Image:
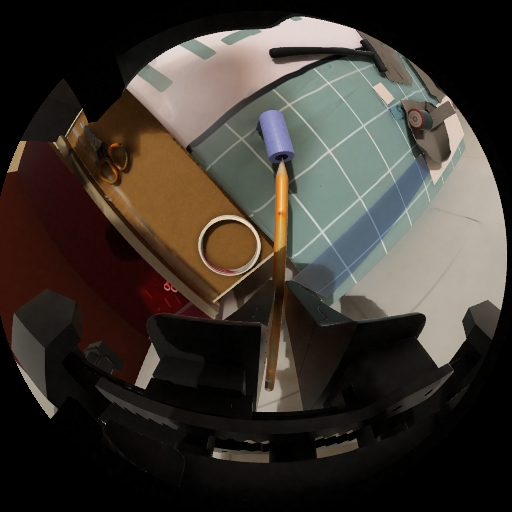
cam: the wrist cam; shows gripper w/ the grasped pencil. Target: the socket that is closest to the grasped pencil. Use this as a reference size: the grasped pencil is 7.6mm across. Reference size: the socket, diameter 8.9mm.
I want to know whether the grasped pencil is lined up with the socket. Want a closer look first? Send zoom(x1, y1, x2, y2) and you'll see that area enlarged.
zoom(220, 110, 320, 210)
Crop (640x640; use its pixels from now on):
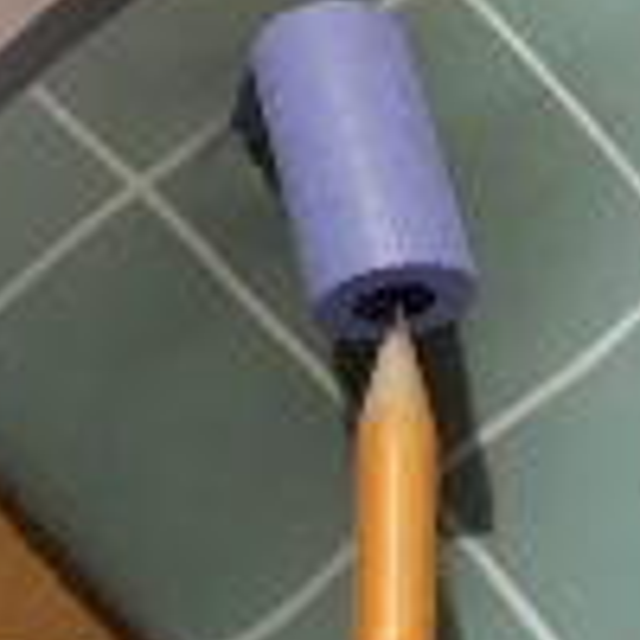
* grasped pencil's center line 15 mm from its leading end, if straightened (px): (428,437)
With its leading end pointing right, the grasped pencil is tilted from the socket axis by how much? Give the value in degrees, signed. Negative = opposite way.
12
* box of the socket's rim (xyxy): [353, 283, 437, 323]
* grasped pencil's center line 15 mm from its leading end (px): (396,439)
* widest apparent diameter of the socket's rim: 86 px
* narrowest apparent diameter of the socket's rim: 37 px
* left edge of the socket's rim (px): (352,312)
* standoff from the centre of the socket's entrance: 2 mm
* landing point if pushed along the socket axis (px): (393,289)
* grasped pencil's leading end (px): (396,302)
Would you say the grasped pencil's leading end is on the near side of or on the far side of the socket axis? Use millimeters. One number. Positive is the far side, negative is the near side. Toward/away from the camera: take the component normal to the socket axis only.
-3
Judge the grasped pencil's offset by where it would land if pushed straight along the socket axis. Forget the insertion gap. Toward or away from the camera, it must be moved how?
Away from the camera
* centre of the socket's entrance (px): (395,304)
